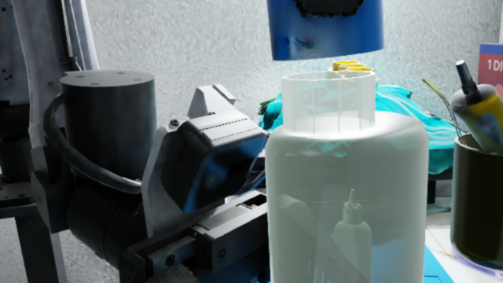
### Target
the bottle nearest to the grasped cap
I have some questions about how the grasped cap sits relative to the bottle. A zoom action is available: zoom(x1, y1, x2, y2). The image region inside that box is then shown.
zoom(240, 0, 400, 160)
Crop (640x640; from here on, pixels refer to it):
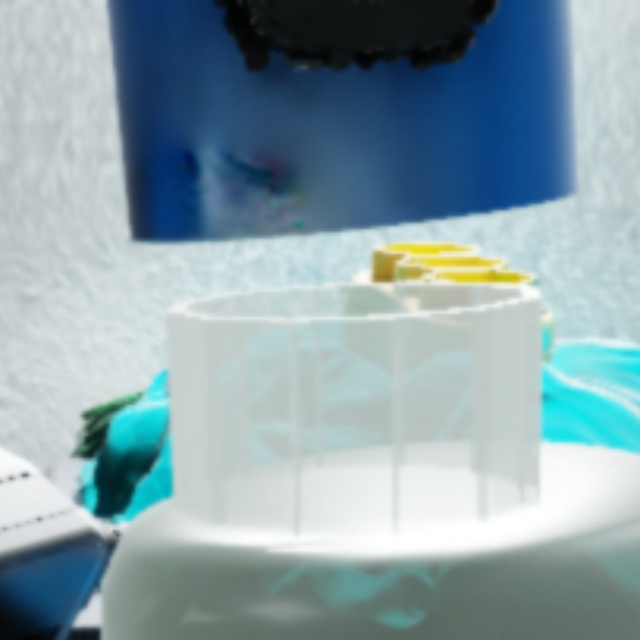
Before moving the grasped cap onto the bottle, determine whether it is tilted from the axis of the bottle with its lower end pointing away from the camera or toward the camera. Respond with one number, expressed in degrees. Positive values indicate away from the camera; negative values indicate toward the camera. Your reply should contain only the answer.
+1
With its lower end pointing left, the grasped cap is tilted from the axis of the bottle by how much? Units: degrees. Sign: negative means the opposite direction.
-3
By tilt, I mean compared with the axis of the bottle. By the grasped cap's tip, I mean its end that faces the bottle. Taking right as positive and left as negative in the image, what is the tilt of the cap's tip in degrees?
3°
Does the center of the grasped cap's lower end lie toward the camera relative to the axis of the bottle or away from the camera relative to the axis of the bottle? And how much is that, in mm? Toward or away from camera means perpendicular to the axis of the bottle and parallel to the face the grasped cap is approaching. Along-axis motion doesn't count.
Can't tell exactly from this view: somewhere between 7.0 mm toward and 5.0 mm away. I'd look again from closer, or from another side.
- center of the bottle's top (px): (351, 299)
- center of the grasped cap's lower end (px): (349, 214)
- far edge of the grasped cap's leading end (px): (348, 201)
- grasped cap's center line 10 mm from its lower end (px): (340, 95)
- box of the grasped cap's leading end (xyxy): [130, 187, 579, 243]
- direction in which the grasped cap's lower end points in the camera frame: [0.12, 0.96, 0.24]
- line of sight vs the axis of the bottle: 84 degrees
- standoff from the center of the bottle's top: 7.3 mm
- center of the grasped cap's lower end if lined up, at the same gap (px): (350, 214)
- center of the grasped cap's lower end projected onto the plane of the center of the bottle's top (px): (350, 299)
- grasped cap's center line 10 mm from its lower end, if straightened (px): (347, 94)
